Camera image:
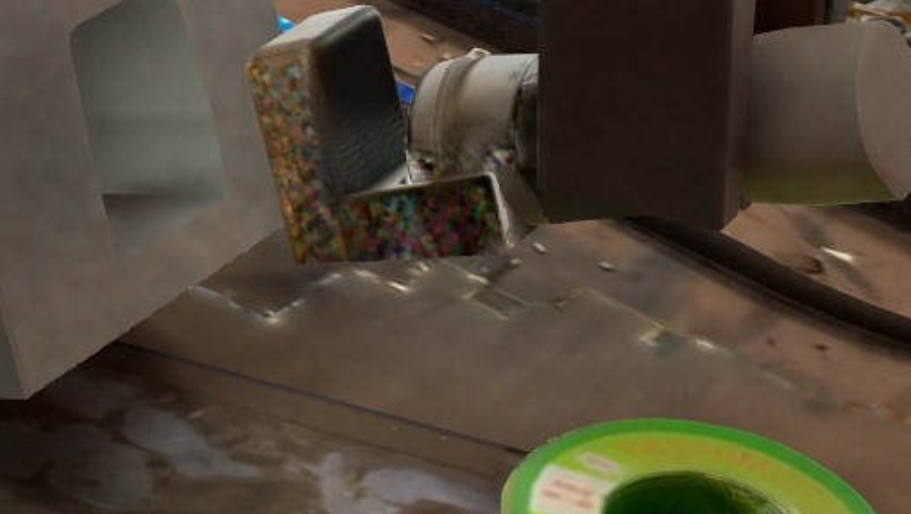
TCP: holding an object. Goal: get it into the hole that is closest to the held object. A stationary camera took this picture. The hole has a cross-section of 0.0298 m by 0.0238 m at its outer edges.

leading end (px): (297, 137)
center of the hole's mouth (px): (149, 116)
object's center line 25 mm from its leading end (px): (479, 119)
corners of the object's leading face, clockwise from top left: (230, 58), (308, 12), (360, 212), (286, 265)
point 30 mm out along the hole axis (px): (344, 114)
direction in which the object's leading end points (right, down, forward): [-0.85, 0.05, 0.52]
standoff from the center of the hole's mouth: 25 mm
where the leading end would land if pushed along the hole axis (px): (138, 138)
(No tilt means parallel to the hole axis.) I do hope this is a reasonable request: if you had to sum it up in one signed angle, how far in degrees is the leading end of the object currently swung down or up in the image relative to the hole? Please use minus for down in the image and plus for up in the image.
-4°
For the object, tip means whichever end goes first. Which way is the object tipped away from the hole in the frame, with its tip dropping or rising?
dropping
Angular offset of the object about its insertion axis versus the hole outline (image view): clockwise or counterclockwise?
clockwise
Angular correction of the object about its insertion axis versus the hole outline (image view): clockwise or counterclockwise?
counterclockwise
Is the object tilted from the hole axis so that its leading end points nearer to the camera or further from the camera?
nearer
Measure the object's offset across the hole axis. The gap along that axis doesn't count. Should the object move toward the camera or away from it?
away
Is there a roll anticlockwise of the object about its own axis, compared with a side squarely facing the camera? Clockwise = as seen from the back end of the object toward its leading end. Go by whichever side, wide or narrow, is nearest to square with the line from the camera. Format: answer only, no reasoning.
yes
